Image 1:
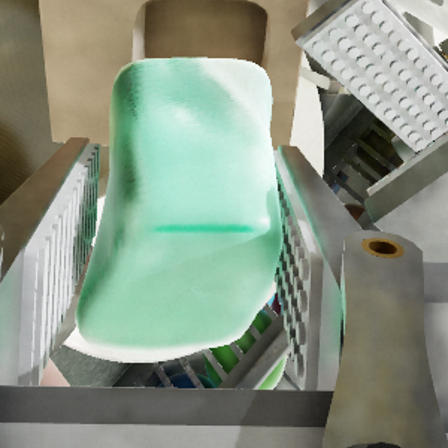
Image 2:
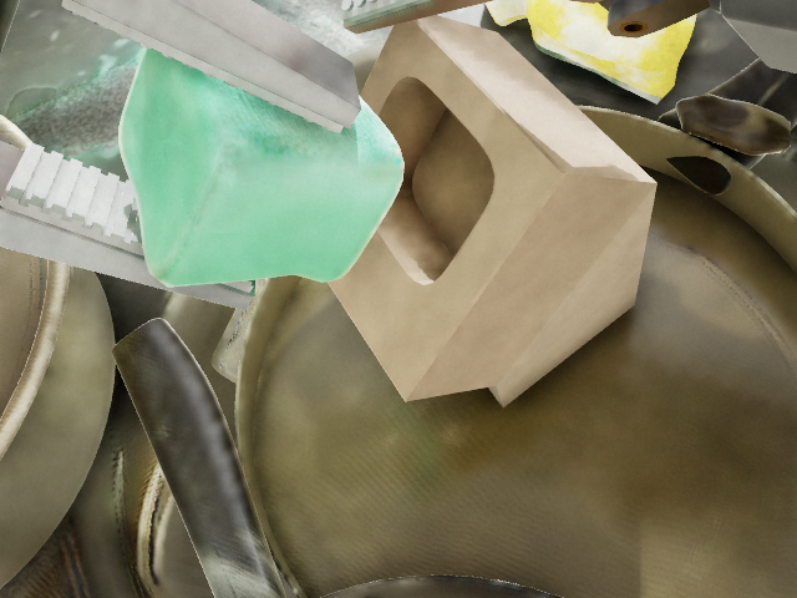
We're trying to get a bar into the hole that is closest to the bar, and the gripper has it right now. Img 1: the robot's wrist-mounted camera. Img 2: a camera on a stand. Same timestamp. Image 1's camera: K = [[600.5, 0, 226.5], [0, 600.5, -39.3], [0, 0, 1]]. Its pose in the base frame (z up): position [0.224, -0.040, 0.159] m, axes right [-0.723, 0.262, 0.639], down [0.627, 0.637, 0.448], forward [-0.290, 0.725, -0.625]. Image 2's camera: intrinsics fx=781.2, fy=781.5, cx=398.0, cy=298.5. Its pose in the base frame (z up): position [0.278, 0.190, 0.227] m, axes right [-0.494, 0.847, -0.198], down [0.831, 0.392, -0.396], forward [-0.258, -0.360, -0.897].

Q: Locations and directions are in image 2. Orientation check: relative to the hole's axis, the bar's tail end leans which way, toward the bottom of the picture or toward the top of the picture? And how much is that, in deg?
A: up, 0.6°
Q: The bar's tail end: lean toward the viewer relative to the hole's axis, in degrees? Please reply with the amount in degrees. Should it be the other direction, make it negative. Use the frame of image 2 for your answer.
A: 4.8
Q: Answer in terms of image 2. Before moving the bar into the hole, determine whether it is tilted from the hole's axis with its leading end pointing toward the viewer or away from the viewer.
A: away
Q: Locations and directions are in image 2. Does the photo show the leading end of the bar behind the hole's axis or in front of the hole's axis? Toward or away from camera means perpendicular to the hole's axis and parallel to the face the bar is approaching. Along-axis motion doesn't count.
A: behind
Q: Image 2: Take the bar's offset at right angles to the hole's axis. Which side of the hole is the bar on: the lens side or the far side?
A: the far side
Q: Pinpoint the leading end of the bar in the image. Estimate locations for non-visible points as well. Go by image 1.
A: (188, 128)
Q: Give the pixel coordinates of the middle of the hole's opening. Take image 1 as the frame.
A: (199, 64)
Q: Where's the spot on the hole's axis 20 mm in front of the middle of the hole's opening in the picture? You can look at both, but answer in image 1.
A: (192, 109)
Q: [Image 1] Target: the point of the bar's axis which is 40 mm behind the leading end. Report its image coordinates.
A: (179, 278)
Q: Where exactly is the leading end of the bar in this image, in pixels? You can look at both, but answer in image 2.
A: (322, 168)
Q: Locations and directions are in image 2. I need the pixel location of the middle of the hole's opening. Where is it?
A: (415, 180)
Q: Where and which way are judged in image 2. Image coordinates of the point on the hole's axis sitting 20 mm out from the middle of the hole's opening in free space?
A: (356, 175)
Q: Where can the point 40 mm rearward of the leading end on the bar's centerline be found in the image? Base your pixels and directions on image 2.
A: (172, 154)
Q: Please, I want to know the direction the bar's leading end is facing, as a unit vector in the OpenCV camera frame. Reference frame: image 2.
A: [0.68, -0.05, 0.73]
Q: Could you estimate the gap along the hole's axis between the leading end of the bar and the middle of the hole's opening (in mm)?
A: 29.4 mm
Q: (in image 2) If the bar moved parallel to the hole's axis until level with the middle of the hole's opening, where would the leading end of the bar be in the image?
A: (412, 176)
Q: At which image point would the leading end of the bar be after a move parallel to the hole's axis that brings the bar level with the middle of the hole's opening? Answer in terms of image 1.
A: (199, 59)
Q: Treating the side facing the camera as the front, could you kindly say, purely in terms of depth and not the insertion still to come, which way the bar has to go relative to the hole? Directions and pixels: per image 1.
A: Toward the back
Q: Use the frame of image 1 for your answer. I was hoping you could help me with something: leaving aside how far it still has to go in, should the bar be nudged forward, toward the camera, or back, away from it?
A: back
